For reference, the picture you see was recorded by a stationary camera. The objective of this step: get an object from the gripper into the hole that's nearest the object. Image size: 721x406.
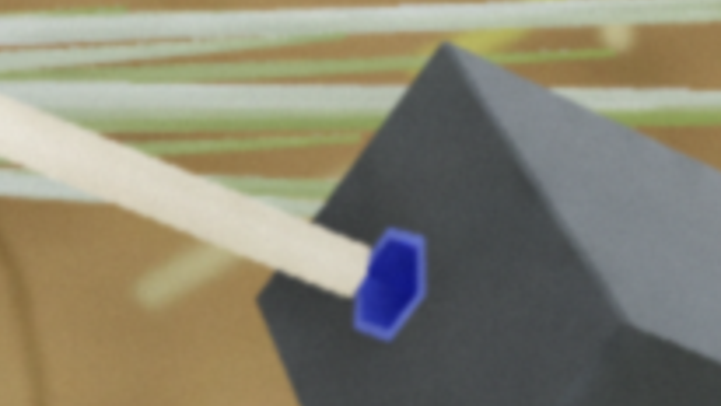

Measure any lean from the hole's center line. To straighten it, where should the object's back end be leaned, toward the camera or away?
It should be leaned toward the camera.
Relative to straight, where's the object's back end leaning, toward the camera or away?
It's leaning away from the camera.
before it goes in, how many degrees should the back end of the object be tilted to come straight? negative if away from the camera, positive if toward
+9°
